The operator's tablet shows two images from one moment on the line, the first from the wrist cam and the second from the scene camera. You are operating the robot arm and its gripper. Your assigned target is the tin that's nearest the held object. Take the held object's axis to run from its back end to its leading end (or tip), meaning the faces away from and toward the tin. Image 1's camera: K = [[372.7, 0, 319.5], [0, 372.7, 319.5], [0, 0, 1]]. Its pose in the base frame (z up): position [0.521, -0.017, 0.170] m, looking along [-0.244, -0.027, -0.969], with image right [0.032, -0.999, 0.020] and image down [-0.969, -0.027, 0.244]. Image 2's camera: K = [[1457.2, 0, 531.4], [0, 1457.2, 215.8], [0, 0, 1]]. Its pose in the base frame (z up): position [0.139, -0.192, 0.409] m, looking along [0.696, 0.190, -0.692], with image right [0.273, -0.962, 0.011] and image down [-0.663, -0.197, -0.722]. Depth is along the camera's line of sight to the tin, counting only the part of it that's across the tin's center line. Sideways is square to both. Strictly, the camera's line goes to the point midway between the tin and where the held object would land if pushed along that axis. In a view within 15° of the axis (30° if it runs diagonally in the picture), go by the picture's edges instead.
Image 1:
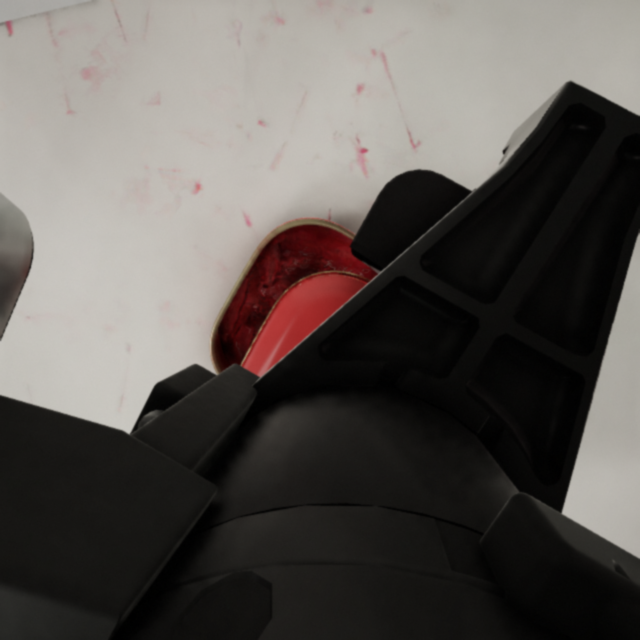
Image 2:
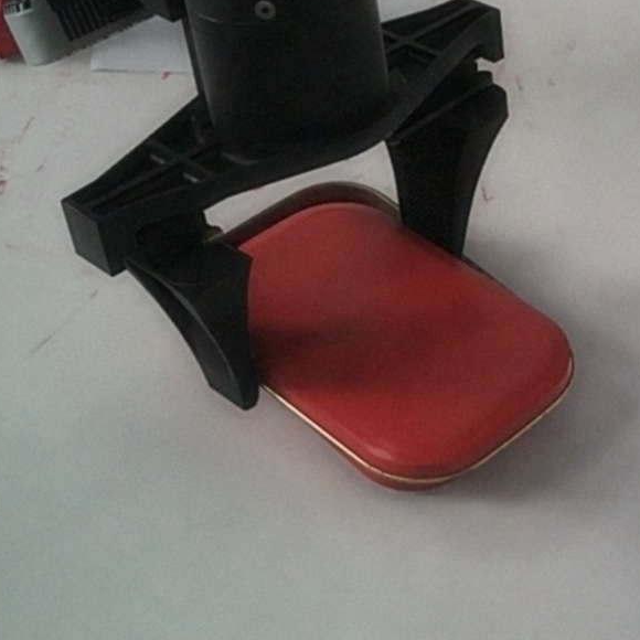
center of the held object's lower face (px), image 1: (400, 419)
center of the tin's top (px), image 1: (374, 367)
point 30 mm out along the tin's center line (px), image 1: (389, 400)
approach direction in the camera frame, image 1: [-0.02, -0.24, 0.97]
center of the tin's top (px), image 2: (371, 303)
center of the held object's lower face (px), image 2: (378, 335)
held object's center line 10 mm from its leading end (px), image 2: (376, 314)
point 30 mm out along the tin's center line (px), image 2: (365, 243)
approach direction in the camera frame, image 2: [-0.01, 0.72, 0.69]
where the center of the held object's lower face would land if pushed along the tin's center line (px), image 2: (379, 349)
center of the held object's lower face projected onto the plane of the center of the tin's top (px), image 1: (396, 411)

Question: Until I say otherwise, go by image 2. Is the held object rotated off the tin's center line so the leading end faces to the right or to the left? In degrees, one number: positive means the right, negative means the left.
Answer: 0

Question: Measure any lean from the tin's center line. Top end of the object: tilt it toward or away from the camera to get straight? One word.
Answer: toward

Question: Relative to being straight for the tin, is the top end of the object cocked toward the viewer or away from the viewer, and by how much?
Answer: Away from the viewer, 5°

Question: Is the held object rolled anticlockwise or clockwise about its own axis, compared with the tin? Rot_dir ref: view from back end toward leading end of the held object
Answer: anticlockwise

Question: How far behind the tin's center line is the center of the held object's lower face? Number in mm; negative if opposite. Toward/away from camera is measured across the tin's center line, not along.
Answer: -22.3

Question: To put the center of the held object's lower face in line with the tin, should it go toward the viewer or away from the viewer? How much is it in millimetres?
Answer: 22.3 mm away

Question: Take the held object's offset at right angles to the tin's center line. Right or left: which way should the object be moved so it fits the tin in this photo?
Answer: left

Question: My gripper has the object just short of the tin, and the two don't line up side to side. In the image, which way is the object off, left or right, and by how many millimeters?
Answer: Right, 1.5 mm
